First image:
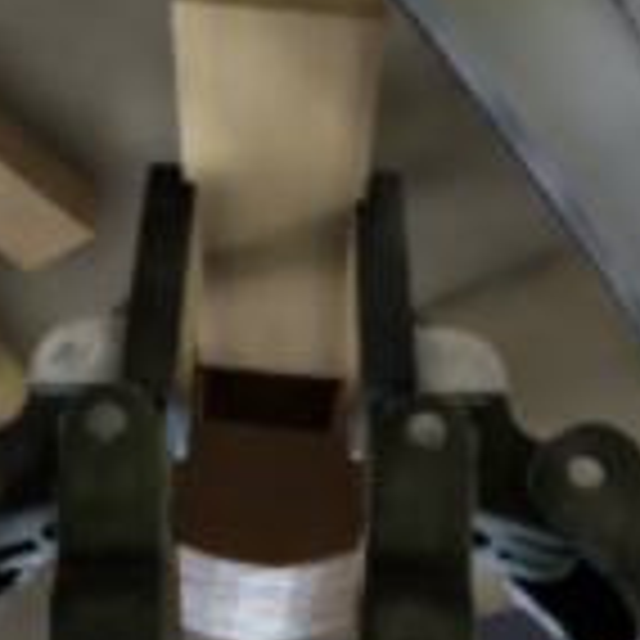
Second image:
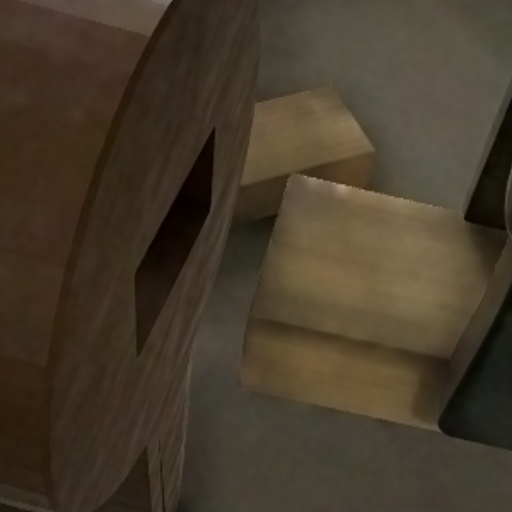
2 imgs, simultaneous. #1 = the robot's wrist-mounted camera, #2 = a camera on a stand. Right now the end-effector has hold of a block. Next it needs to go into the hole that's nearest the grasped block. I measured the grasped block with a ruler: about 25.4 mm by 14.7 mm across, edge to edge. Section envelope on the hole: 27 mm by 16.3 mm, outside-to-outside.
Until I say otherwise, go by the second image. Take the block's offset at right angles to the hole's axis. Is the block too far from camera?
Yes
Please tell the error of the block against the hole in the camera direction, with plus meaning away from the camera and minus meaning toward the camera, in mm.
+2.7 mm
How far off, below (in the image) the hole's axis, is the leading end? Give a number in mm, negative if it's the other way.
1.7
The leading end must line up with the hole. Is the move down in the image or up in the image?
up
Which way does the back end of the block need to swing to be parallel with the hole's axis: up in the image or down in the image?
down
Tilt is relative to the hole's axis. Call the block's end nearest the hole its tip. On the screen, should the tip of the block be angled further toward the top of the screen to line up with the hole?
Yes
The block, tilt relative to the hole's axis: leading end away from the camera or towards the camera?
towards
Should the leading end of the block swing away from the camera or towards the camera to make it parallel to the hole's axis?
away
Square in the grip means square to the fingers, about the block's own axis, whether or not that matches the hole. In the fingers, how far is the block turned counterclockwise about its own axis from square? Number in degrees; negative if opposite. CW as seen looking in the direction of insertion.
-5
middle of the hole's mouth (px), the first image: [272, 388]
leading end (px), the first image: [276, 339]
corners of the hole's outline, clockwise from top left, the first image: [205, 343], [347, 359], [343, 435], [194, 418]
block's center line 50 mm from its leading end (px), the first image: [280, 130]
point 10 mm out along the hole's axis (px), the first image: [276, 358]
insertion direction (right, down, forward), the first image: [-0.16, 0.56, 0.81]
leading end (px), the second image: [264, 275]
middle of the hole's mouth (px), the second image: [177, 237]
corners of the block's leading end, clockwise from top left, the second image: [290, 170], [277, 245], [235, 389], [246, 314]
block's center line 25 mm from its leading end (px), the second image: [453, 318]
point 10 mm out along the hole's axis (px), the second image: [254, 259]
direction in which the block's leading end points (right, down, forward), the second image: [-0.97, -0.23, -0.06]
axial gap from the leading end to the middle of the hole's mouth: 11.4 mm
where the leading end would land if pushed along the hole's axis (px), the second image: [178, 252]
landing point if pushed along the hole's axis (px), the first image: [271, 373]
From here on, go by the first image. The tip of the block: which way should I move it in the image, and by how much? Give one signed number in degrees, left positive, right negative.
4°
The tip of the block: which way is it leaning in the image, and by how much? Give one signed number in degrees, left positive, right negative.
-4°
